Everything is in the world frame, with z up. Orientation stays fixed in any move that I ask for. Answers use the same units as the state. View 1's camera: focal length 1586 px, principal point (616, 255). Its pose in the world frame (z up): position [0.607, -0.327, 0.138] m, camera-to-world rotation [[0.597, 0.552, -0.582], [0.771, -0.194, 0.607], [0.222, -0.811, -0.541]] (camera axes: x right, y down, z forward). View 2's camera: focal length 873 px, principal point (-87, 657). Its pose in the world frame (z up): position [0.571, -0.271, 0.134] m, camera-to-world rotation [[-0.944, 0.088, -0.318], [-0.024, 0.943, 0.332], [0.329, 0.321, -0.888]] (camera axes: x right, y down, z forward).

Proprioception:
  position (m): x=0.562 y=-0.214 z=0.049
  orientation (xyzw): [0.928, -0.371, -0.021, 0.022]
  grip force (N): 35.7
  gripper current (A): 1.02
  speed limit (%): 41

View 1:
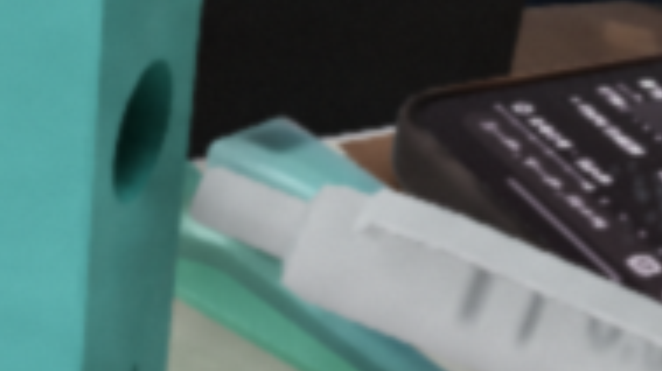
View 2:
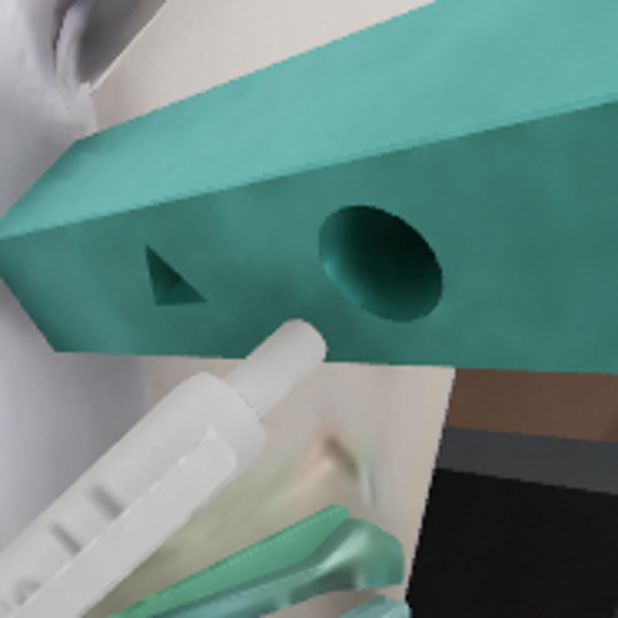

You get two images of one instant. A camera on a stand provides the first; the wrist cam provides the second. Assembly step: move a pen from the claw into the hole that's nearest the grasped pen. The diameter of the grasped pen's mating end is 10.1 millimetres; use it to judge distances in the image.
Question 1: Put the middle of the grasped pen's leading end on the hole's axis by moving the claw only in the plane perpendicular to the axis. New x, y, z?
x=0.565 y=-0.217 z=0.056

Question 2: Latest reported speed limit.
41%
